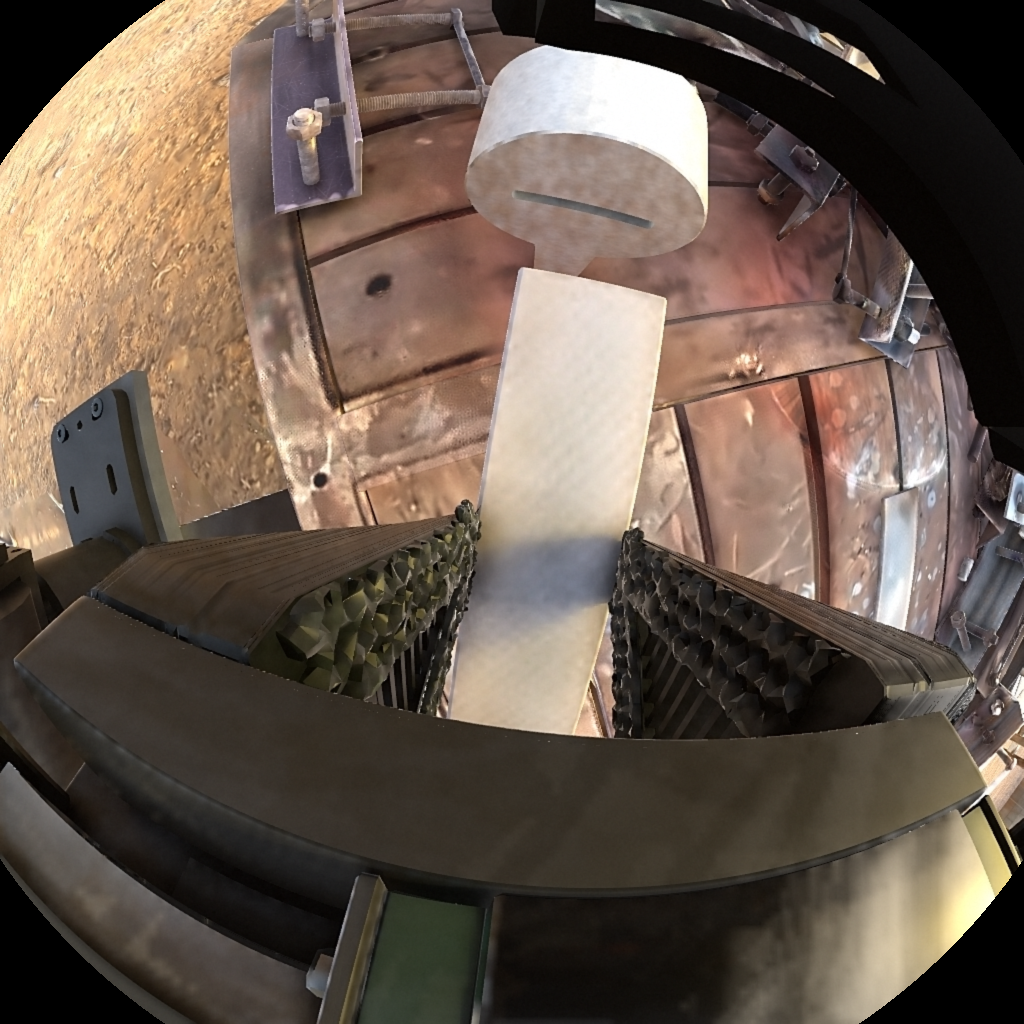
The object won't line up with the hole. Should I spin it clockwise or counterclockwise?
Spin it 4° clockwise.

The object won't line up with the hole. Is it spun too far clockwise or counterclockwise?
It's spun 4° too far counterclockwise.

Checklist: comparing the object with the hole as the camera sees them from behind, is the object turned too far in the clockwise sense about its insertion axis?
No

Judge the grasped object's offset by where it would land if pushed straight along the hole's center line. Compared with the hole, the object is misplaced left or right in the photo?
Right

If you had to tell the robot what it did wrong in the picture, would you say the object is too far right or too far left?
I'd say it's too far right.

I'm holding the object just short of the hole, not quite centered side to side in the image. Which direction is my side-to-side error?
Rightward.

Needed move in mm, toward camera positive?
-3 mm

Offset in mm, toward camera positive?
3 mm

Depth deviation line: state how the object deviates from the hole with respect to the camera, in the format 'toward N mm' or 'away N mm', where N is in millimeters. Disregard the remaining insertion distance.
toward 3 mm
